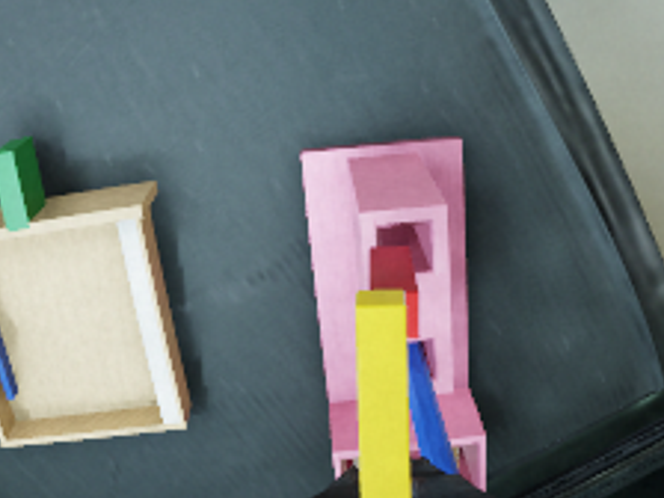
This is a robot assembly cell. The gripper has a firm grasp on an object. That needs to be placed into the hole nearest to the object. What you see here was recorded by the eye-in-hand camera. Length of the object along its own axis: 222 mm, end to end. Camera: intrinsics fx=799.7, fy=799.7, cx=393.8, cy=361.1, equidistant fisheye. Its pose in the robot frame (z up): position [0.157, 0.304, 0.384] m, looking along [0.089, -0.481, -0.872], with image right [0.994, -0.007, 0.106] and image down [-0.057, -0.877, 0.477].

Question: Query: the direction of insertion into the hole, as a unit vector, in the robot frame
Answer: [0.00, 0.00, -1.00]
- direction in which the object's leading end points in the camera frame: [-0.03, -0.37, 0.93]
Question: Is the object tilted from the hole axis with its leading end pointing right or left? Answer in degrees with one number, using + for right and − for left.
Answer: +2
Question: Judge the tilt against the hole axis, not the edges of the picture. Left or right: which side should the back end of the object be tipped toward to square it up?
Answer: Right
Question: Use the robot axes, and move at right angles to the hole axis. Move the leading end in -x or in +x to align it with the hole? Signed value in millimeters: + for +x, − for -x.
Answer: +8
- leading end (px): (389, 266)
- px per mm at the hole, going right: 2.6
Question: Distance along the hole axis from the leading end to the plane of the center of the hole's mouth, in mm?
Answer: Can't tell exactly from this far: about 0 to 22 mm. A closer look would help.
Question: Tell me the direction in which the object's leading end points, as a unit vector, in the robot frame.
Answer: [0.07, -0.13, -0.99]
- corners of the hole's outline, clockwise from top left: (375, 226), (432, 221), (434, 273), (379, 278)
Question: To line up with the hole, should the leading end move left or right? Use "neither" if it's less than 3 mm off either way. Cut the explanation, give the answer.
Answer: right
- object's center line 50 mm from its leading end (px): (393, 306)
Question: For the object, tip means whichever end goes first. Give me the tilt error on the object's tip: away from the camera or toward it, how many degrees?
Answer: Away from the camera, 8°
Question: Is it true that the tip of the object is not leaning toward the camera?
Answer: Yes
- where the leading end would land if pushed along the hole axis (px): (385, 251)
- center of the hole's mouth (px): (405, 250)
